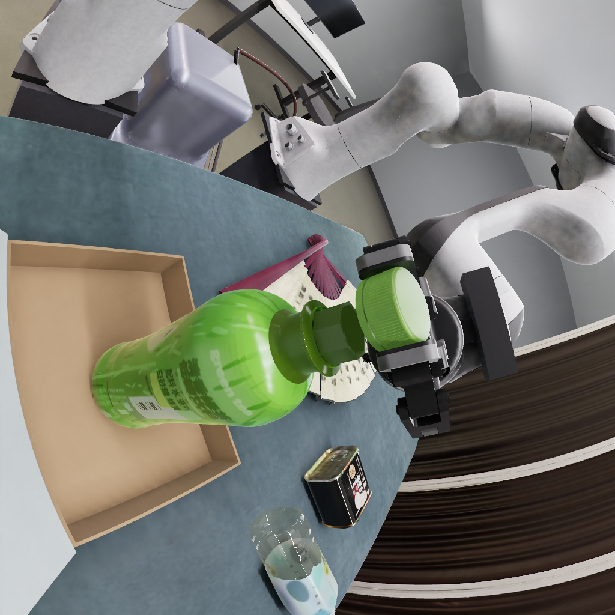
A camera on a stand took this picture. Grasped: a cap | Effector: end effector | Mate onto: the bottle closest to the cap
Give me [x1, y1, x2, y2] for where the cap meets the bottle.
[310, 240, 460, 390]
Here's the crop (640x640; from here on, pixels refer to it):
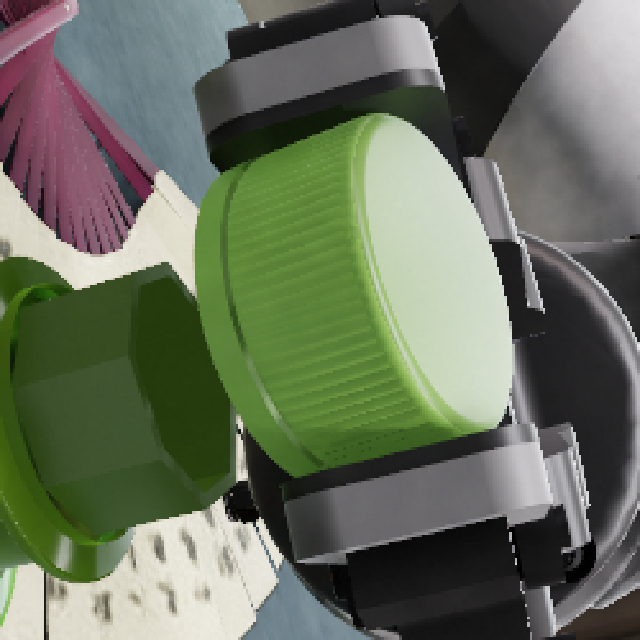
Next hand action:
Swing the cap's tail end 2 degrees down in the image and 12 degrees away from the camera, pivoting on its leading end. Move the cap 2.5 mm down in the image and 2.0 mm away from the camera. Then slide it straight on.
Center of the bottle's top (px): (187,381)
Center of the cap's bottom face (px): (291,323)
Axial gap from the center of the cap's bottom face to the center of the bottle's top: 12.2 mm
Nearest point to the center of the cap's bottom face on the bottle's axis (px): (304,348)
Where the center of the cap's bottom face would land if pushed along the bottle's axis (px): (173,358)
